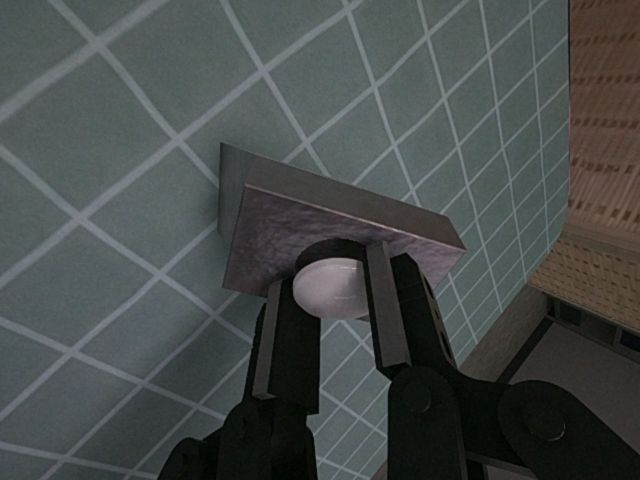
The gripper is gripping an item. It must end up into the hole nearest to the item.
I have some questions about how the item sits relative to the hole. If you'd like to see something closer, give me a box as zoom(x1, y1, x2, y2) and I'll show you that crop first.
zoom(220, 150, 390, 320)
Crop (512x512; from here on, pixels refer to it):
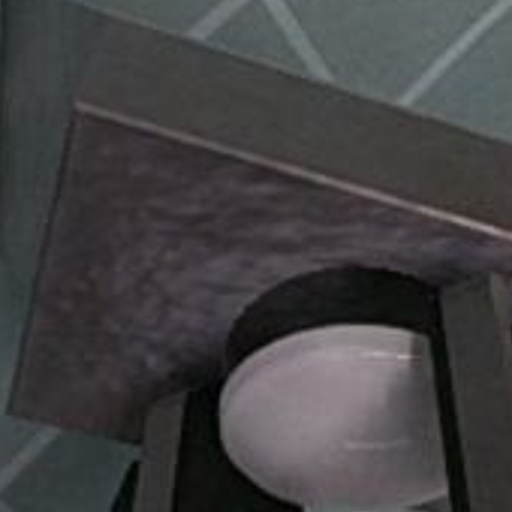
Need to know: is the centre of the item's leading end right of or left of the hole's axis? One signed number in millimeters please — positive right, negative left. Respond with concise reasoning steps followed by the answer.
Leading end at (356,379), hole at (351,368)
Gap along the axis ≈ 4.5 mm
Pushed straight in, it lands at (355,351)
Its miss has a component of 4.2 px right
Scale that way ≈ 8.63 px/mm
Offset = 4.2 / 8.63 = 0.5 mm
=> 0.5
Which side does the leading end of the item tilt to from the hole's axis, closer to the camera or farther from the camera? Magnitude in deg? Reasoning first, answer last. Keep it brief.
Leading end at (356,379)
10 mm back along its center line: (357,455)
If it were straight, that would be at (359,448)
The difference has a component of 7.0 px farther from the camera
At about 6.47 px/mm, that's 7.0 / 6.47 = 1.1 mm
Its back end leans asin(1.1 / 10) = 6° that way, so its leading end points closer to the camera
=> 6° closer
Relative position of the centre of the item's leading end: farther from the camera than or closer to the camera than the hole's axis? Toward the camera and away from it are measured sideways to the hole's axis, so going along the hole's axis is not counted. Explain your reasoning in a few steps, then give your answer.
Leading end at (356,379), hole at (351,368)
Gap along the axis ≈ 4.5 mm
Pushed straight in, it lands at (355,351)
Its miss has a component of 16.5 px closer to the camera
Scale that way ≈ 6.28 px/mm
Offset = 16.5 / 6.28 = 2.6 mm
=> closer
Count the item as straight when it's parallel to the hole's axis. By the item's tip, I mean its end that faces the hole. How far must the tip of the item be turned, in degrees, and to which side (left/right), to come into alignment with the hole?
2 degrees, left
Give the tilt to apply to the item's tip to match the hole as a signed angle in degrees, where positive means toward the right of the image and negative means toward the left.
-2°
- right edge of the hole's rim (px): (482,363)
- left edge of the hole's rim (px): (223,373)
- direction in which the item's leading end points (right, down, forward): [0.03, -0.70, 0.71]
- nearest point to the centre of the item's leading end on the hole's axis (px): (352,396)
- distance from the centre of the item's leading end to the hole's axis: 2.7 mm
